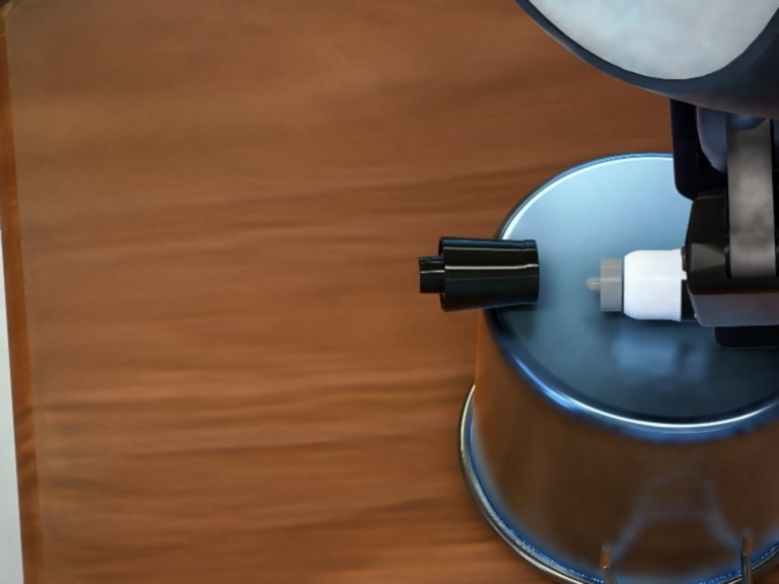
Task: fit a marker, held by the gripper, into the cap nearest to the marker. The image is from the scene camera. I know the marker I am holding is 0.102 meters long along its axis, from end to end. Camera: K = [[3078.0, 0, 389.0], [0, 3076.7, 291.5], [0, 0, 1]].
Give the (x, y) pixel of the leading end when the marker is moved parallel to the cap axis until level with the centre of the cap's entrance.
x=536, y=286

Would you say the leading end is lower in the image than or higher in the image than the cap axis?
Lower

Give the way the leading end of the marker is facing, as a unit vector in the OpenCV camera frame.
[-1.00, 0.00, 0.08]

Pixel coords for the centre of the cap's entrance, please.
x=535, y=271

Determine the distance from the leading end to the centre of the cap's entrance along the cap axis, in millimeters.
11.7 mm

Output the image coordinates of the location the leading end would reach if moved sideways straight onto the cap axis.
x=584, y=269

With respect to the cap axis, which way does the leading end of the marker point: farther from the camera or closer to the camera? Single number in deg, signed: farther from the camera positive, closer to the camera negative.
8.6

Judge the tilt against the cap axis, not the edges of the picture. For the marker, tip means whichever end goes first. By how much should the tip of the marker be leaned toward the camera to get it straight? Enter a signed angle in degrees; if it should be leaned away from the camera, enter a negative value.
8.6°

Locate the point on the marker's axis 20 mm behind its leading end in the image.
x=668, y=285

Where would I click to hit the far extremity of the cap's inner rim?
x=532, y=271

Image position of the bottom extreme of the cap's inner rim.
x=536, y=300

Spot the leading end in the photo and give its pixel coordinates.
x=585, y=284
